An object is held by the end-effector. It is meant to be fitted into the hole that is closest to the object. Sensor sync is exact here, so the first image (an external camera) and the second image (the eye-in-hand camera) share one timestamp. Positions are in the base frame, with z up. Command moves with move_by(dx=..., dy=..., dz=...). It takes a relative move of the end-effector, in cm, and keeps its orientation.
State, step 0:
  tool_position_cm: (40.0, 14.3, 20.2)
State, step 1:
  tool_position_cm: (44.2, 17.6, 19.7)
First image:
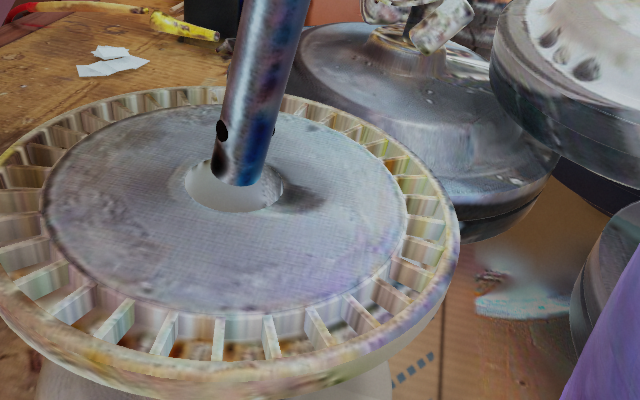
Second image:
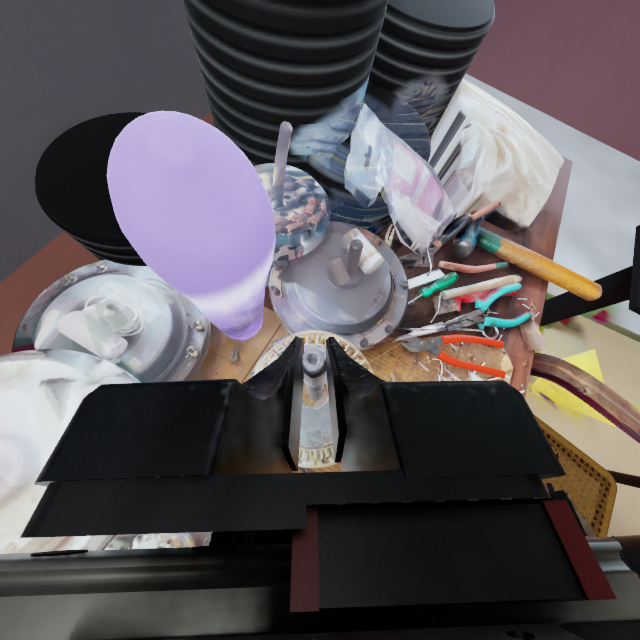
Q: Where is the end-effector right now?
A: (44.2, 17.6, 19.7)
